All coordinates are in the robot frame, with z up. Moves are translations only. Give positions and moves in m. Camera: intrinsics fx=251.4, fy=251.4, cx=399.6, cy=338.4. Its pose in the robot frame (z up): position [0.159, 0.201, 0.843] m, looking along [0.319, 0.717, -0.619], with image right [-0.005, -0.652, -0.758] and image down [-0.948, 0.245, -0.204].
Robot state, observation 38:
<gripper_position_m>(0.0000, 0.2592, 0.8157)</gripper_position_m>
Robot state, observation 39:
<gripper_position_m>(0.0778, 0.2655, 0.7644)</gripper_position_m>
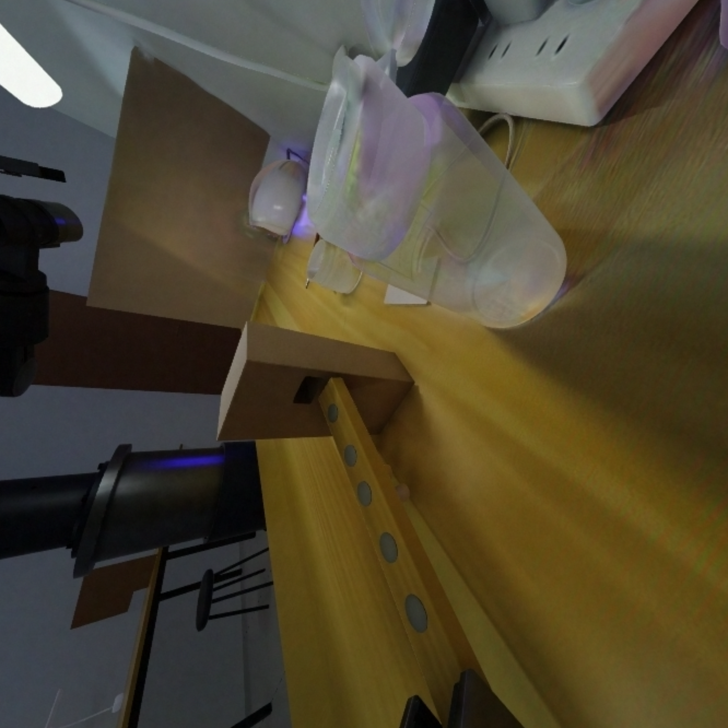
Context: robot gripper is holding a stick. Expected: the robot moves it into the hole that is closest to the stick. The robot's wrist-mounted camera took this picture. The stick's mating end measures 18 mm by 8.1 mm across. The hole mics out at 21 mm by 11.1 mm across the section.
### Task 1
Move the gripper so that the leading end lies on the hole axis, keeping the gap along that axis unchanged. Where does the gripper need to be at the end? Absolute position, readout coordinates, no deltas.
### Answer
(0.0739, 0.2701, 0.7747)
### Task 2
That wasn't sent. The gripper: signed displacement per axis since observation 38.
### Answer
(0.0778, 0.0063, -0.0513)
